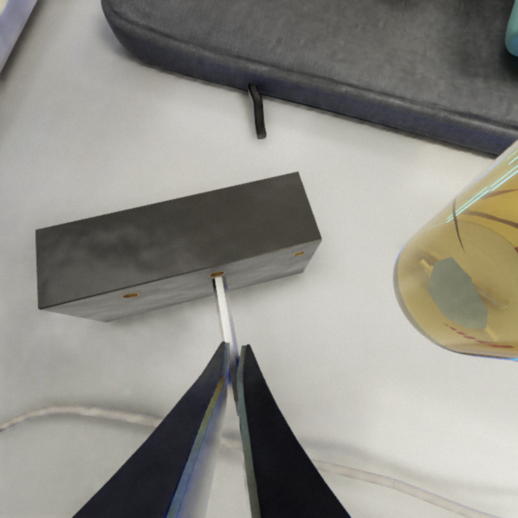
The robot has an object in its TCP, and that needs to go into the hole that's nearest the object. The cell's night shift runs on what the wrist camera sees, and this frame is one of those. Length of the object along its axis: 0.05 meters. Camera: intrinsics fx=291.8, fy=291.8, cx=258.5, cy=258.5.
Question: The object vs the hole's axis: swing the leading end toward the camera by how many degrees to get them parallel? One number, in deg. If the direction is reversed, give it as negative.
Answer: 0

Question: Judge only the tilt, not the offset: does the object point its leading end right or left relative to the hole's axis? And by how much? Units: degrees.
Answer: 3° right

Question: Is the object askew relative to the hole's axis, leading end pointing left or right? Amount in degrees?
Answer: 3° right
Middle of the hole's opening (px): x=216, y=274
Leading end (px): x=218, y=278
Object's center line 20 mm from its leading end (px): x=227, y=328
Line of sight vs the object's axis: 75°
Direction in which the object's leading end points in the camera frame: [-0.20, -0.93, 0.30]
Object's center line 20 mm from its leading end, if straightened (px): x=230, y=327
